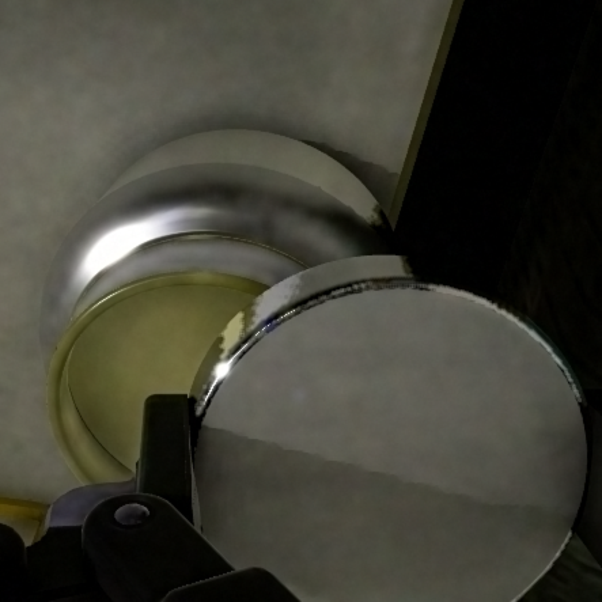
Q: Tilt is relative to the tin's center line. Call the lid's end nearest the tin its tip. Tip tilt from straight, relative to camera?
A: 11° away from the camera.
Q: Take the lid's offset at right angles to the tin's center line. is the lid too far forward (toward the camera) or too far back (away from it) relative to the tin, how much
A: too far forward, 8.4 mm
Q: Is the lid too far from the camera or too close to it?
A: Too close to the camera, by 8.4 mm.
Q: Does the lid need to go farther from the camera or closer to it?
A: Farther from the camera, by 8.4 mm.
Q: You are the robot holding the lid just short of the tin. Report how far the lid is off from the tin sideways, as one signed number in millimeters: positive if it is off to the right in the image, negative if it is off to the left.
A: +29.4 mm
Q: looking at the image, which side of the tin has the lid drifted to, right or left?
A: right
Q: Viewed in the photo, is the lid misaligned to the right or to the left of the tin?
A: Right
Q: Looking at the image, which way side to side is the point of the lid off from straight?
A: Left
